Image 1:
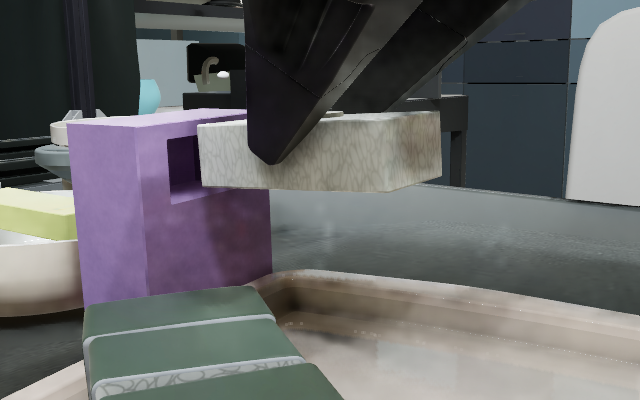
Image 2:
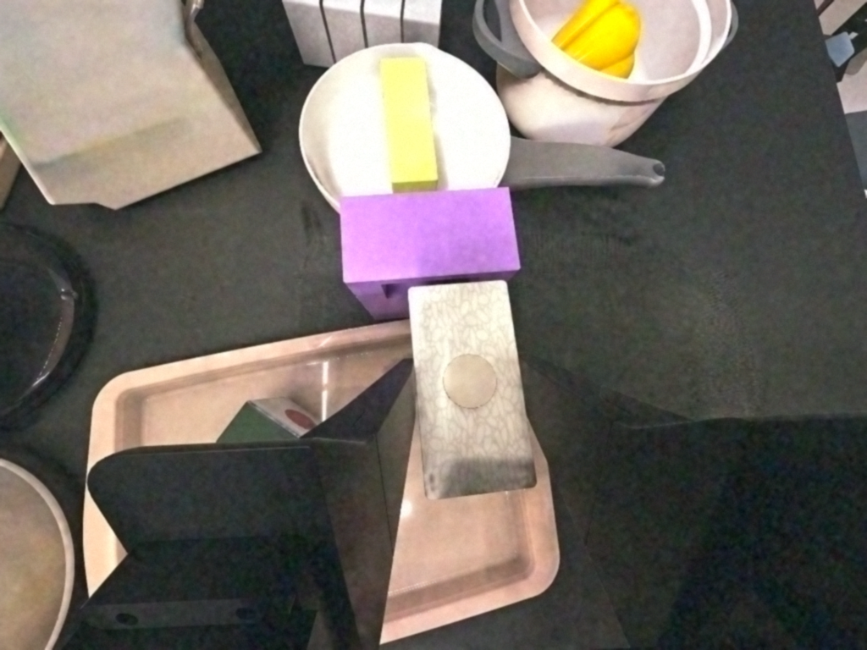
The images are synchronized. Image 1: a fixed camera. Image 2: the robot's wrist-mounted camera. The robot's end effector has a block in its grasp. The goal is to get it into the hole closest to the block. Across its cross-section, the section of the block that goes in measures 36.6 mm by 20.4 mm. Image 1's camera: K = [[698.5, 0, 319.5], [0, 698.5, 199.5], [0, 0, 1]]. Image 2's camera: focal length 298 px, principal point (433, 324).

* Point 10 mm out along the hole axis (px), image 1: (231, 166)
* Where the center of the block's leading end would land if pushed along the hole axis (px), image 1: (227, 150)
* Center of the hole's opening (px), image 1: (209, 164)
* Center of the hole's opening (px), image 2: (429, 288)
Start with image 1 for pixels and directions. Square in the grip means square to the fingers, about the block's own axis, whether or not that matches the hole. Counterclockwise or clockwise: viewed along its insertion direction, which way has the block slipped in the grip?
It has slipped clockwise in the grip.
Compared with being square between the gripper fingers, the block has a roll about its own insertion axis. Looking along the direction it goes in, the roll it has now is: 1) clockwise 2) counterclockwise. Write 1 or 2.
1
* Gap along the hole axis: 3 mm
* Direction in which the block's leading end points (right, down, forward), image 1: [-0.82, -0.04, 0.57]
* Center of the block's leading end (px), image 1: (233, 150)
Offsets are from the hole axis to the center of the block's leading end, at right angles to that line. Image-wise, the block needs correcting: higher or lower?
Lower
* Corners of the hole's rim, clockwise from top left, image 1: (166, 139), (243, 127), (246, 185), (171, 205)
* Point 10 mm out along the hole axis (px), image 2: (432, 312)
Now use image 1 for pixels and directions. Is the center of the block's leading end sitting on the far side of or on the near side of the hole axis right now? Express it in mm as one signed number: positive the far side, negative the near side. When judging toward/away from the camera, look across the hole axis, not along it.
9
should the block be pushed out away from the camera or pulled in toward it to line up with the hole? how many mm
pulled in toward the camera, 9 mm
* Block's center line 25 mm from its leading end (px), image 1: (291, 150)
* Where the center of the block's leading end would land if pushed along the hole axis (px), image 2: (453, 284)
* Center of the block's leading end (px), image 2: (454, 291)
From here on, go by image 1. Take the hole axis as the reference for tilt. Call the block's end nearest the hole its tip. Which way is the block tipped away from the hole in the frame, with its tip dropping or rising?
dropping
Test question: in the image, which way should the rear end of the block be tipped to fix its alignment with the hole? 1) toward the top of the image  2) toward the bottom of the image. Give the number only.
2
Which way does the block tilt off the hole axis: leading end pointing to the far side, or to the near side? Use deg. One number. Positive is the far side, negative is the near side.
1
